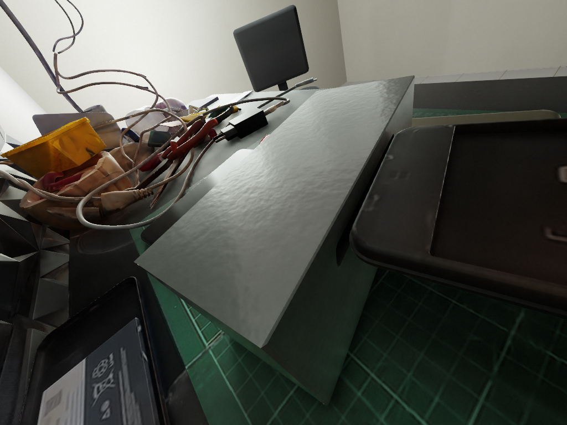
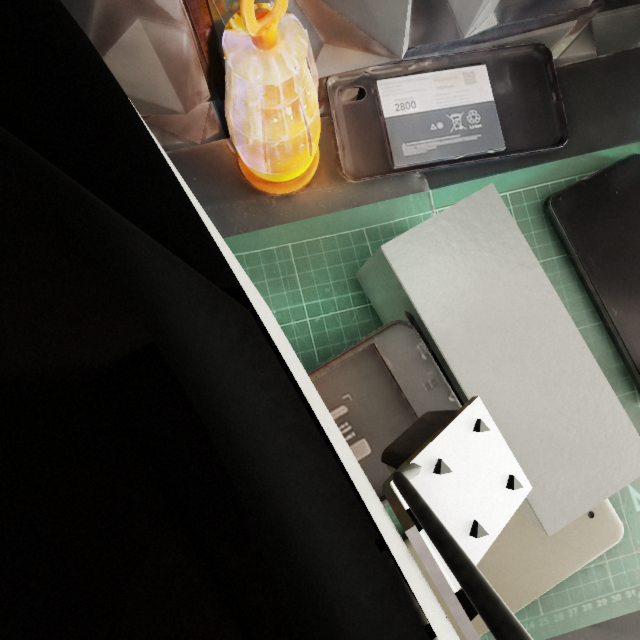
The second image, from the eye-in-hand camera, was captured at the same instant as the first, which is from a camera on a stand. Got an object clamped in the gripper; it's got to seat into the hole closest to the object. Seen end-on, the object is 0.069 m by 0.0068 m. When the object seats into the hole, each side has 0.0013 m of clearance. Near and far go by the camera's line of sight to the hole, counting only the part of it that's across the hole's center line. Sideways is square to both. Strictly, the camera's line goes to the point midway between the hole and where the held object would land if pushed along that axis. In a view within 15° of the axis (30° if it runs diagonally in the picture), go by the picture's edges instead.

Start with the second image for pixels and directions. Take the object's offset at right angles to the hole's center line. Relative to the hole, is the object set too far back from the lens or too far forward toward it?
Too far forward toward the lens, 5.2 mm.
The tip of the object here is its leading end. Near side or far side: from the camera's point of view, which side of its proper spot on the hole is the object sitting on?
Near side
